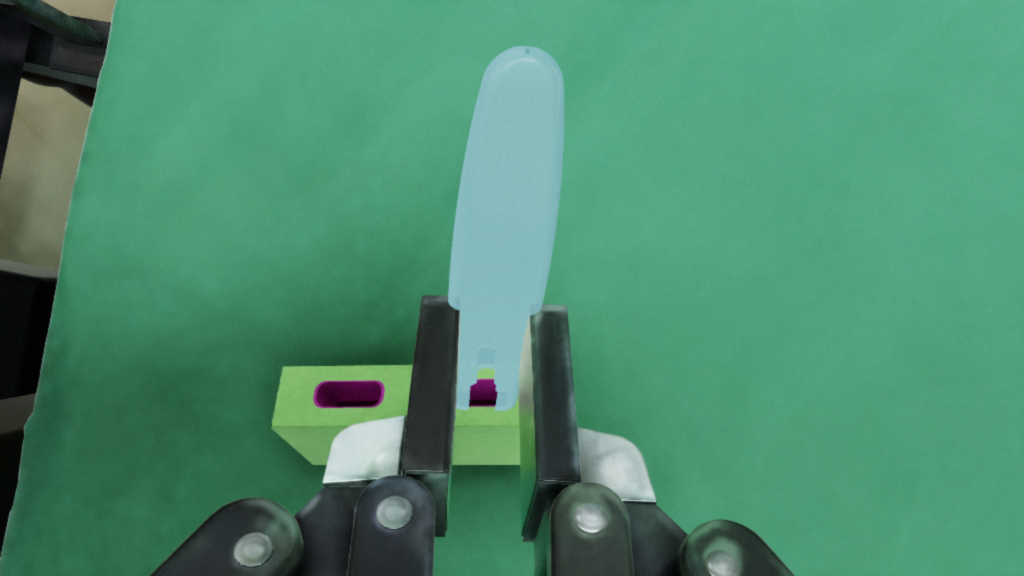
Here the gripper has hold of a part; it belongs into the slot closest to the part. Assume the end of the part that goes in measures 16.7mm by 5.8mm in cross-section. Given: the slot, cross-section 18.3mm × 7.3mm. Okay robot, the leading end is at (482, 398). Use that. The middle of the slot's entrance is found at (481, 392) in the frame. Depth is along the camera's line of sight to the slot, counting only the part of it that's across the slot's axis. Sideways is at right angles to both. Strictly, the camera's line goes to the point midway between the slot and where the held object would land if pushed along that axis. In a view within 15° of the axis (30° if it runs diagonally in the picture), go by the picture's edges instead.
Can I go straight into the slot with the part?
No. Tilt the part's tail end 9.2° left and 5.3° away from the camera, pivoting on its leading end. Shift the part 0.99 cm away from the camera. Then guide it straight in.
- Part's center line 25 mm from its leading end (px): (487, 359)
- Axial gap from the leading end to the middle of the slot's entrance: 1.95 cm
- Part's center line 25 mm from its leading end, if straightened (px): (466, 356)
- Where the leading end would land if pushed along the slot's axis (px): (492, 425)
